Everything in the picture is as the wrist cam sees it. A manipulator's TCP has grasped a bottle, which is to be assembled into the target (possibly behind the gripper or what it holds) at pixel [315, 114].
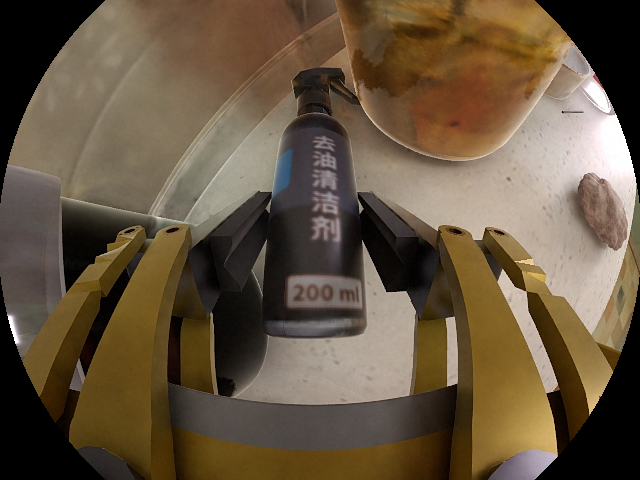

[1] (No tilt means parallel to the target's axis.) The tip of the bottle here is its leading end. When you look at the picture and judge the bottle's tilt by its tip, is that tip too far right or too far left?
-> The tip is too far right.
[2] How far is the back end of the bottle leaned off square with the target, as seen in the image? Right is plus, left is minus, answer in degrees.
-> -2.6°
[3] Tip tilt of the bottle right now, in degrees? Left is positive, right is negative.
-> -2.6°
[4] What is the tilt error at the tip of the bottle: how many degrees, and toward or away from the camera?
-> 16.5° away from the camera
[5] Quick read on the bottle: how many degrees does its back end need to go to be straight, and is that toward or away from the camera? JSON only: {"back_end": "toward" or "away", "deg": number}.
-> {"back_end": "away", "deg": 16.5}
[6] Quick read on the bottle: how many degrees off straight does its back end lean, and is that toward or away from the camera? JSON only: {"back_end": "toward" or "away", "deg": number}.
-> {"back_end": "toward", "deg": 16.5}
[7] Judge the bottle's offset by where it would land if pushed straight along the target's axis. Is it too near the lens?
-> Yes
